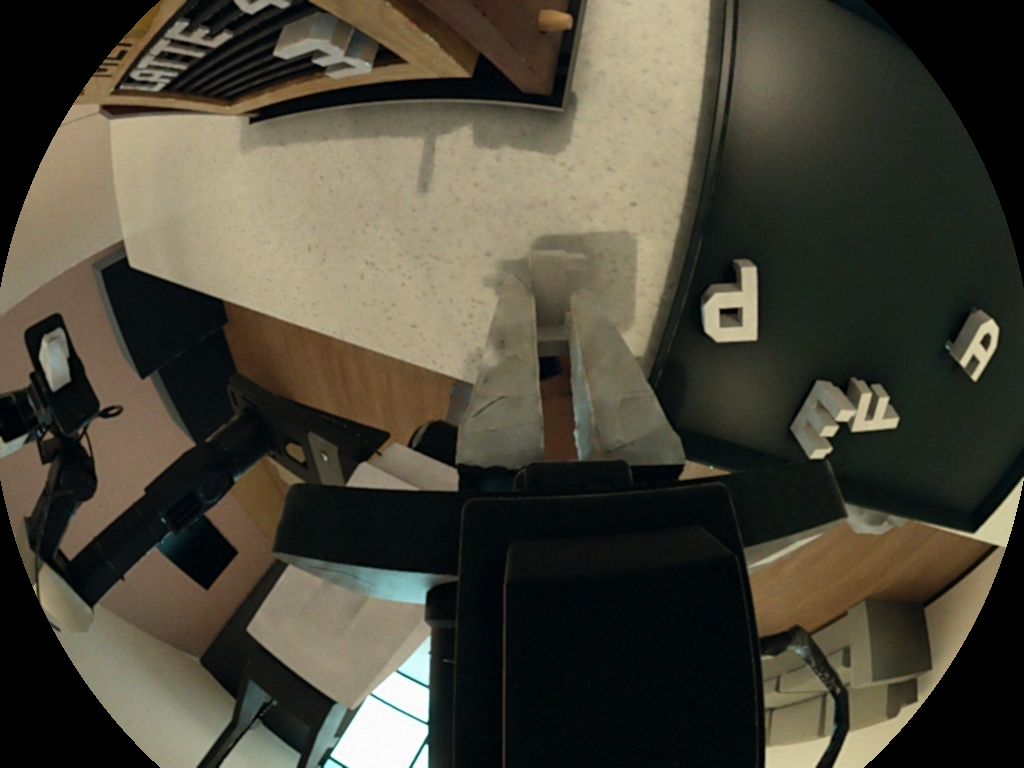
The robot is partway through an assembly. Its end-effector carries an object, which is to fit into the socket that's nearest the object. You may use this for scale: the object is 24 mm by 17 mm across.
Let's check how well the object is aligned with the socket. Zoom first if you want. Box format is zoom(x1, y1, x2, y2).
zoom(460, 210, 670, 420)
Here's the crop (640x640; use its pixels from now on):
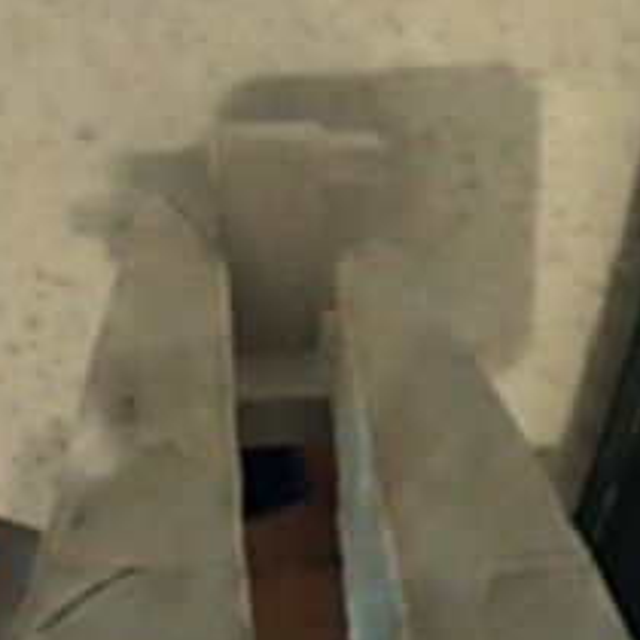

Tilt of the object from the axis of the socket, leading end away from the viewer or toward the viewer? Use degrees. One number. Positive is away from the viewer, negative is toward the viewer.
7

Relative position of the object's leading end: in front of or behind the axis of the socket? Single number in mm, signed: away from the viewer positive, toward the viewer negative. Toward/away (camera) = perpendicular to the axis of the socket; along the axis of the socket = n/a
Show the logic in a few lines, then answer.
Leading end at [295, 387], socket at [216, 468]
Gap along the axis ≈ 7.1 mm
Pushed straight in, it lands at [305, 443]
Its miss has a component of 6.6 px away from the viewer
Scale that way ≈ 3.92 px/mm
Offset = 6.6 / 3.92 = 1.7 mm
=> 1.7

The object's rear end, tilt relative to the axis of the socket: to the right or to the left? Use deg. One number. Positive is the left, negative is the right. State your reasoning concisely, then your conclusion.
Leading end at [295, 387]
30 mm back along its center line: [296, 129]
If it were straight, that would be at [240, 127]
The difference has a component of 51.9 px to the right
At about 9.85 px/mm, that's 51.9 / 9.85 = 5.3 mm
Its rear end leans asin(5.3 / 30) = 10° that way, so its leading end points to the left
=> -10

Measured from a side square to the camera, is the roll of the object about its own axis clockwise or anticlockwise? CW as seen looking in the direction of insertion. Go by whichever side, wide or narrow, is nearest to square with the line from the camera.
anticlockwise

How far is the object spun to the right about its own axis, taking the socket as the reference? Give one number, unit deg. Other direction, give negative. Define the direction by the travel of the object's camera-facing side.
0
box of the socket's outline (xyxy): [137, 416, 303, 537]
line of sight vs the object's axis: 60 deg
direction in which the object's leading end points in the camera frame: [0.05, 0.80, 0.60]
